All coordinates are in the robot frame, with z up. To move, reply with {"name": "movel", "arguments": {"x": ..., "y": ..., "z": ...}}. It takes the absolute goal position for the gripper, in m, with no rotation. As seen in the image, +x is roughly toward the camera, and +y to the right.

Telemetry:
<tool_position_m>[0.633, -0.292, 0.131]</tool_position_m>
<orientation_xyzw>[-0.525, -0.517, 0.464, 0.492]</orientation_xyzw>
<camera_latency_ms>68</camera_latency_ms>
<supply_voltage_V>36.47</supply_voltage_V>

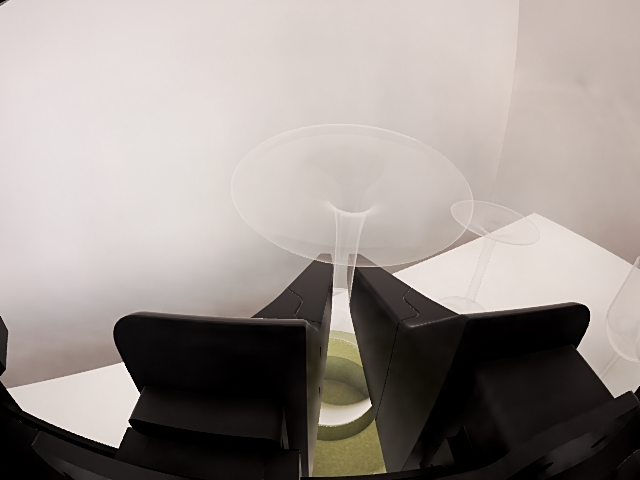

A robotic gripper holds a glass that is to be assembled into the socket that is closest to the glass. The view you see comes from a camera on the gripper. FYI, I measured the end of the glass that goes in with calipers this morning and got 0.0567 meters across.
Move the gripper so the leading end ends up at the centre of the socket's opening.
{"name": "movel", "arguments": {"x": 0.632, "y": -0.292, "z": 0.115}}
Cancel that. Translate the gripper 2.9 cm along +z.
{"name": "movel", "arguments": {"x": 0.633, "y": -0.292, "z": 0.160}}
